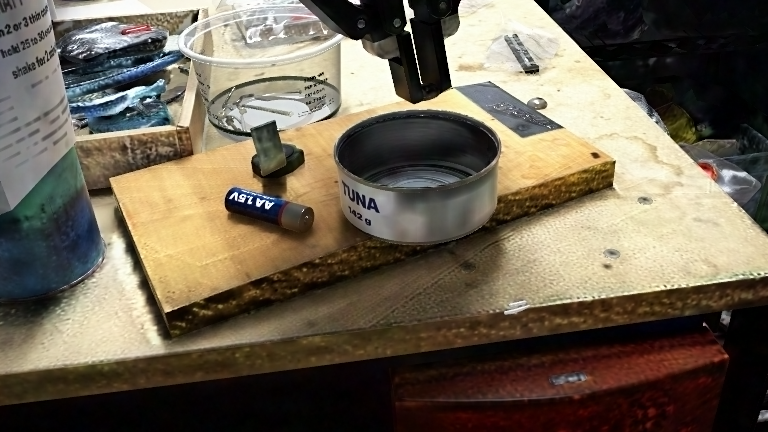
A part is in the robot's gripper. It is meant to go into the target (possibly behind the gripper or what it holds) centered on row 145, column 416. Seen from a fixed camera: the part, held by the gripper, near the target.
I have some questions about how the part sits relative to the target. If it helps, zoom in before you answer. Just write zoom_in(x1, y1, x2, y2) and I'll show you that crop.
zoom_in(250, 0, 560, 310)
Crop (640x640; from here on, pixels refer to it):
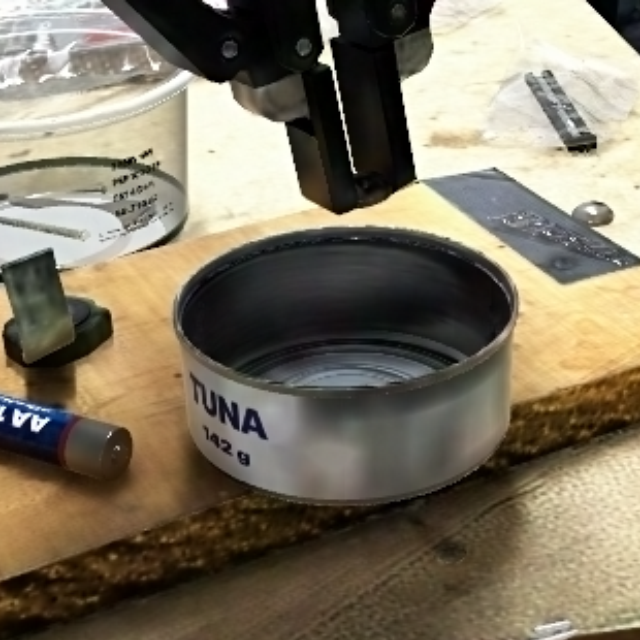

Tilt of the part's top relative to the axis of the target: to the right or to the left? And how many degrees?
left, 7 deg

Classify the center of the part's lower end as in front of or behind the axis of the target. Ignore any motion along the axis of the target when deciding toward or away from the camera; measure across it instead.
behind

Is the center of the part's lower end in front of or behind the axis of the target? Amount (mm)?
behind, 22 mm

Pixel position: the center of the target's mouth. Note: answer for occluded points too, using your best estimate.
(344, 300)

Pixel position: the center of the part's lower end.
(364, 196)

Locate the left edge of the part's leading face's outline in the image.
(334, 201)

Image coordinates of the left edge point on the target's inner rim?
(177, 307)

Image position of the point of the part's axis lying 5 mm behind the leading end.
(360, 178)

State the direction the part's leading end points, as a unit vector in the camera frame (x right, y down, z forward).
[0.19, 0.83, 0.53]

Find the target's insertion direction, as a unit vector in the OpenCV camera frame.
[0.06, 0.84, 0.54]

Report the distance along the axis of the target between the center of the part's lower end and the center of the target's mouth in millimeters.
18 mm

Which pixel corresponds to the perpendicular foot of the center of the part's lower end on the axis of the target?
(341, 234)

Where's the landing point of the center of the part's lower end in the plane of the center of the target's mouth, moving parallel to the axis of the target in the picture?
(366, 260)
